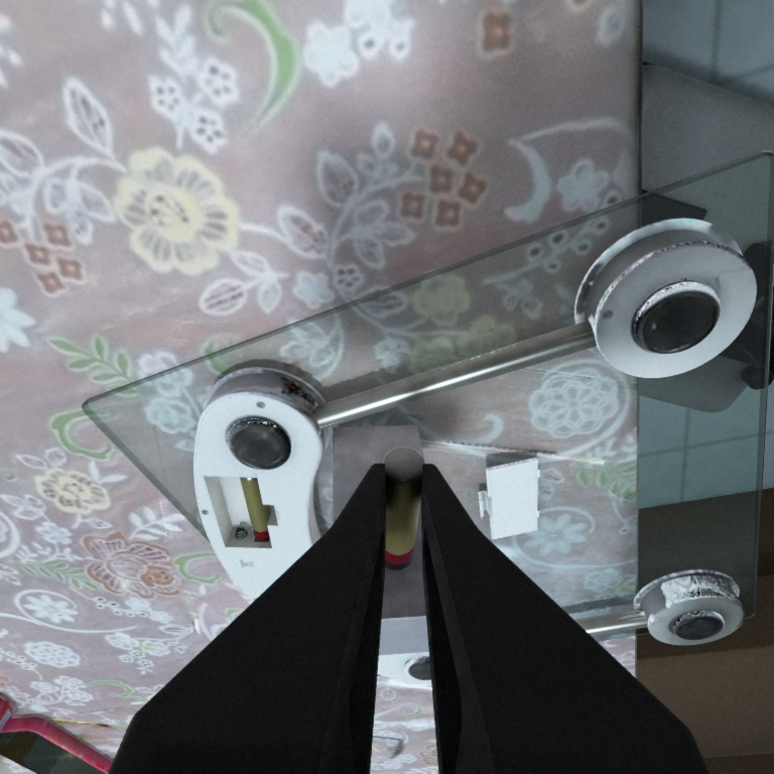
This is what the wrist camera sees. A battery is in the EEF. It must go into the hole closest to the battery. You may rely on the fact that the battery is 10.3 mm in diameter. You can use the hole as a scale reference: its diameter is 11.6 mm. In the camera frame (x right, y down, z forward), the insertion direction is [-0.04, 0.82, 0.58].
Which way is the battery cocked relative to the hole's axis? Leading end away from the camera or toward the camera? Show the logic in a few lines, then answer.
If it were straight, the battery would be seen about 36° from end-on
It's seen about 27° from end-on
Its rear end leans 36 - 27 = 9° toward the camera, so its leading end points away from the camera
Answer: away

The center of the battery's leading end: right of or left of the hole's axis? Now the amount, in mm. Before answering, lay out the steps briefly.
Leading end at (396, 551), hole at (395, 553)
Gap along the axis ≈ 4.4 mm
Pushed straight in, it lands at (396, 560)
Its miss has a component of 1.2 px right
Scale that way ≈ 3.2 px/mm
Offset = 1.2 / 3.2 = 0.4 mm
Answer: 0.4 mm right

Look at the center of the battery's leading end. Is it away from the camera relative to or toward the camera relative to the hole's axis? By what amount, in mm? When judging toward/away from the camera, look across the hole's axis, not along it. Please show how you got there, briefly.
Leading end at (396, 551), hole at (395, 553)
Gap along the axis ≈ 4.4 mm
Pushed straight in, it lands at (396, 560)
Its miss has a component of 6.3 px toward the camera
Scale that way ≈ 2.77 px/mm
Offset = 6.3 / 2.77 = 2.3 mm
Answer: 2.3 mm toward

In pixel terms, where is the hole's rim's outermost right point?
(413, 555)

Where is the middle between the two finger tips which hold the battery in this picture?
(403, 482)

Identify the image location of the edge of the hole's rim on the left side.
(377, 552)

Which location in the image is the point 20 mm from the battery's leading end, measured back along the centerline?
(399, 516)

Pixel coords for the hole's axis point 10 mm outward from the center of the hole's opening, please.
(397, 533)

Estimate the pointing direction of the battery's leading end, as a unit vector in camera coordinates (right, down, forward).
[-0.03, 0.72, 0.69]

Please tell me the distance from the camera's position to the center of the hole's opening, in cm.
15.8 cm

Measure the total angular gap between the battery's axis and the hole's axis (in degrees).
8
